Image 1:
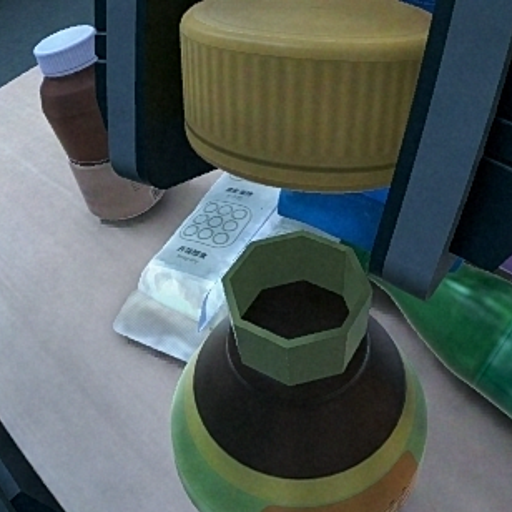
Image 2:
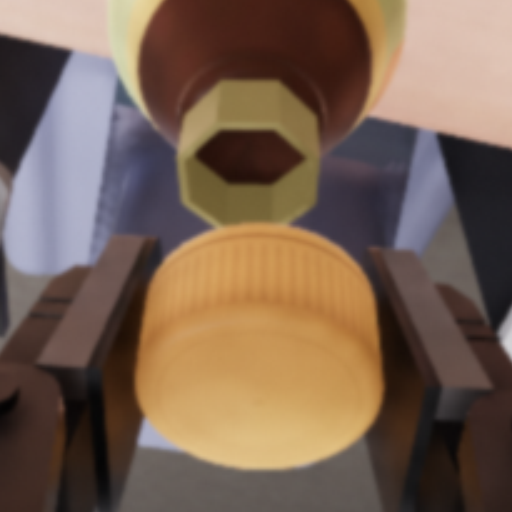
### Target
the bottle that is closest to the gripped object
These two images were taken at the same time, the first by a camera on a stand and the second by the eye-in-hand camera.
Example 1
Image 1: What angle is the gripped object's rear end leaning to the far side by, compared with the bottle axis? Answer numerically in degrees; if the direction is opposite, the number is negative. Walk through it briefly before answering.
Leading end at (313, 129)
10 mm back along its center line: (315, 57)
If it were straight, that would be at (310, 60)
The difference has a component of 4.0 px to the far side
At about 3.52 px/mm, that's 4.0 / 3.52 = 1.1 mm
Its rear end leans asin(1.1 / 10) = 6° that way, so its leading end points to the near side
Final answer: 6
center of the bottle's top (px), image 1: (295, 283)
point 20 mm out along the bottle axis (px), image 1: (290, 195)
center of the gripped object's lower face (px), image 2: (259, 311)
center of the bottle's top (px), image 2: (247, 182)
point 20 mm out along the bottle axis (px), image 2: (242, 263)
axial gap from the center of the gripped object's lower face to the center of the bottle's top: 31.2 mm
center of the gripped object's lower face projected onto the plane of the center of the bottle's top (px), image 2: (264, 173)
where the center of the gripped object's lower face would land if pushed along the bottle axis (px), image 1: (315, 282)
